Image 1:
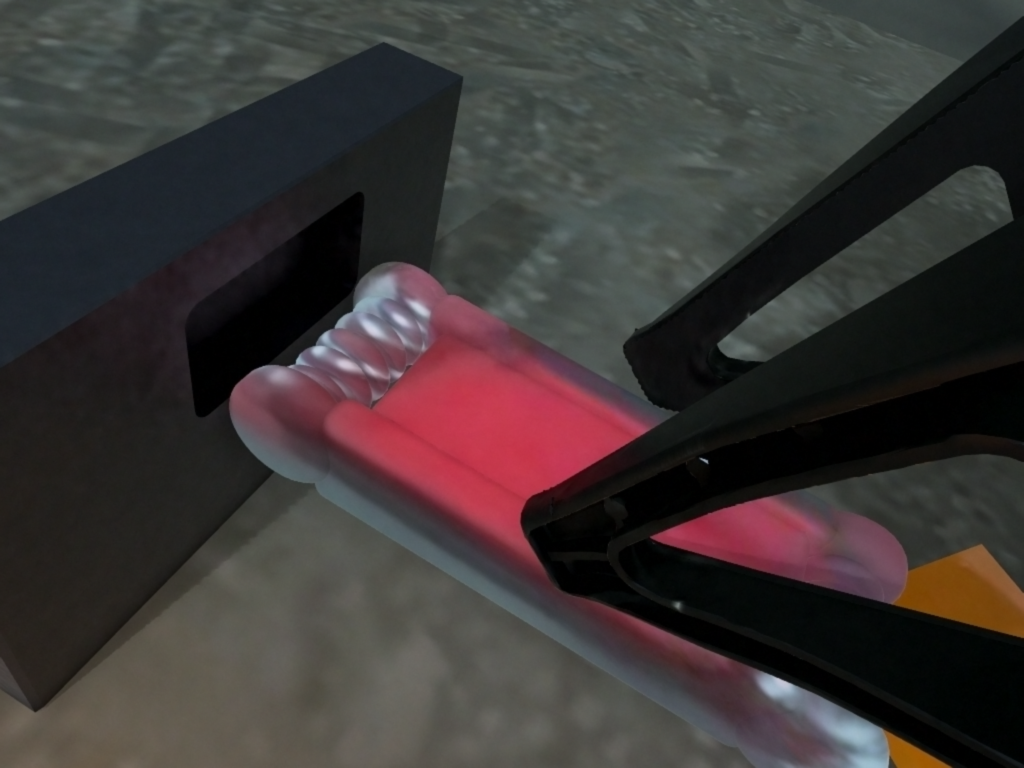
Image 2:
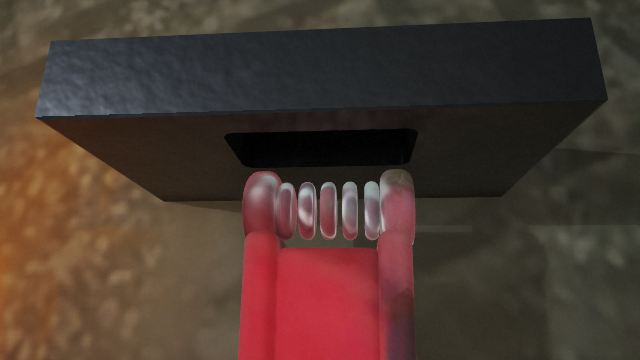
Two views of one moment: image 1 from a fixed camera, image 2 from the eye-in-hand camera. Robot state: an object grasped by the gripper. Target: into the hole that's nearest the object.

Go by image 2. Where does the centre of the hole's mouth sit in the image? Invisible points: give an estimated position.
(322, 150)
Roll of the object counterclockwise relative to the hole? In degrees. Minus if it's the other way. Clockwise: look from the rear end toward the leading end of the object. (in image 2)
1
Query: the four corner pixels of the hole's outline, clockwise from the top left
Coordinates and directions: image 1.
(182, 313), (365, 185), (356, 288), (196, 425)
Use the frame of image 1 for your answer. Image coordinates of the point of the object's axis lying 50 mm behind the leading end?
(547, 478)
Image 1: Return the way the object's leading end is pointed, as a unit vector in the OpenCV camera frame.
[-0.86, -0.49, 0.13]
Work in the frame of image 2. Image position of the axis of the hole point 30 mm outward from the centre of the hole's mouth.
(321, 272)
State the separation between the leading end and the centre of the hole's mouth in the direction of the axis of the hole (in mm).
2.8 mm
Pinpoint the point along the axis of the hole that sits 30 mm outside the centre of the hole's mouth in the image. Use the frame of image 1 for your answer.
(438, 377)
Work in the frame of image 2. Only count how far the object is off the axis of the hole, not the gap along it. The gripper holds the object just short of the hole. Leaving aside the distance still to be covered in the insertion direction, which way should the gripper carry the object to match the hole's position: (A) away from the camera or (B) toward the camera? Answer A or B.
B
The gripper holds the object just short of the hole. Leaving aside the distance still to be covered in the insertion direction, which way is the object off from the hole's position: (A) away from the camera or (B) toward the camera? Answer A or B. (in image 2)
A
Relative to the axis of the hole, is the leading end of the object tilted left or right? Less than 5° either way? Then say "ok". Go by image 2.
ok
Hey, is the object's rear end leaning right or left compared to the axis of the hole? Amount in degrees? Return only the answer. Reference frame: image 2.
0°
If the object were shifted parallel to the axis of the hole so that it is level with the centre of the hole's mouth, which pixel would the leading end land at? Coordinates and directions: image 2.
(330, 161)
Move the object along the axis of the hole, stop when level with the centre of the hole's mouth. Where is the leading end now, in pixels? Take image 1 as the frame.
(291, 329)
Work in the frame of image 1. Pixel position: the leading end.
(303, 336)
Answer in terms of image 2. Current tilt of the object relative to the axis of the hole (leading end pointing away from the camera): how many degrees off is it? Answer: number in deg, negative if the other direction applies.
-3
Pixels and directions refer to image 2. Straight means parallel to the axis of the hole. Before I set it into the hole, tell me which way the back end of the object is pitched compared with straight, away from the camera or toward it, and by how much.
Away from the camera by 3°
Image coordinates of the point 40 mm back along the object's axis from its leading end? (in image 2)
(328, 331)
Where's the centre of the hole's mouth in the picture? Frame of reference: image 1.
(286, 298)
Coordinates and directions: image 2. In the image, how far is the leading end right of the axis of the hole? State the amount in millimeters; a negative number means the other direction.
2.0
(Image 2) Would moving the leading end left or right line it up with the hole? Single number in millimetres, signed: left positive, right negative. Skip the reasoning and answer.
2.0
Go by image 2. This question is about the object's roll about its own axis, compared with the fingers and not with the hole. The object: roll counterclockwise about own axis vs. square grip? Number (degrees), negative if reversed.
4
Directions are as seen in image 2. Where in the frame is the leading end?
(330, 171)
